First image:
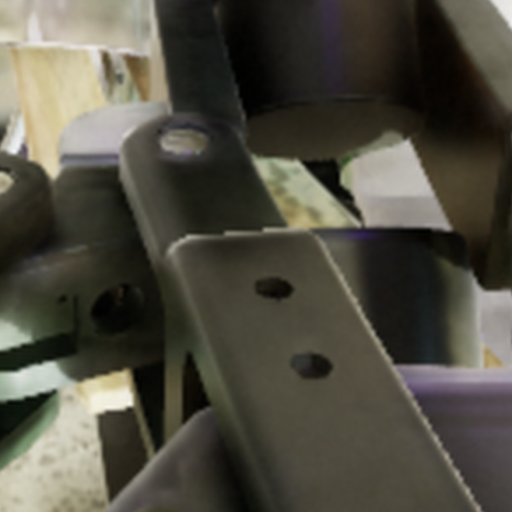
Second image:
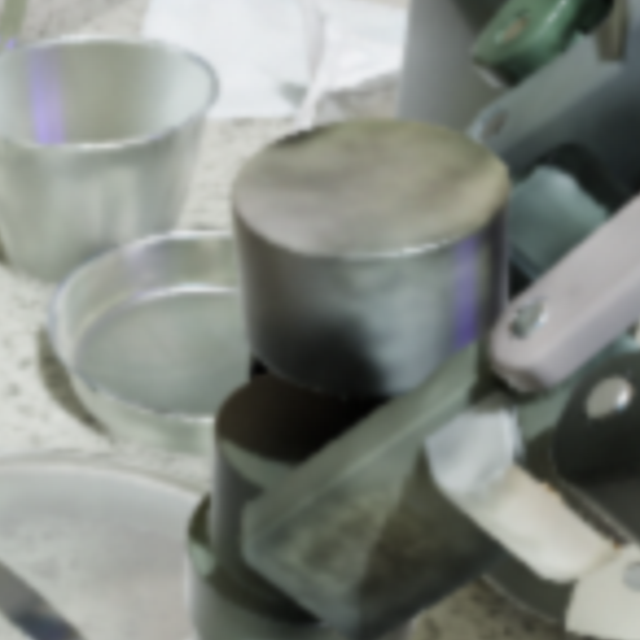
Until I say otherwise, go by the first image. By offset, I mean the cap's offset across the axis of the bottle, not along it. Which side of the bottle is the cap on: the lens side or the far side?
the lens side

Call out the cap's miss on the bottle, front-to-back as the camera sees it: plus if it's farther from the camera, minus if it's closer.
-5.7 mm

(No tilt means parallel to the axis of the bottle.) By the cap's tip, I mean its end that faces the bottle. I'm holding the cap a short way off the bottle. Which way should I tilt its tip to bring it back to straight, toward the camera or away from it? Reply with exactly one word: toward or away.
away

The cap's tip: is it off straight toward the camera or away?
Toward, by 6°.

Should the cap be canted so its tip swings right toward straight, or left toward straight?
Left

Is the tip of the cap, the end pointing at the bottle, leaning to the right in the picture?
Yes
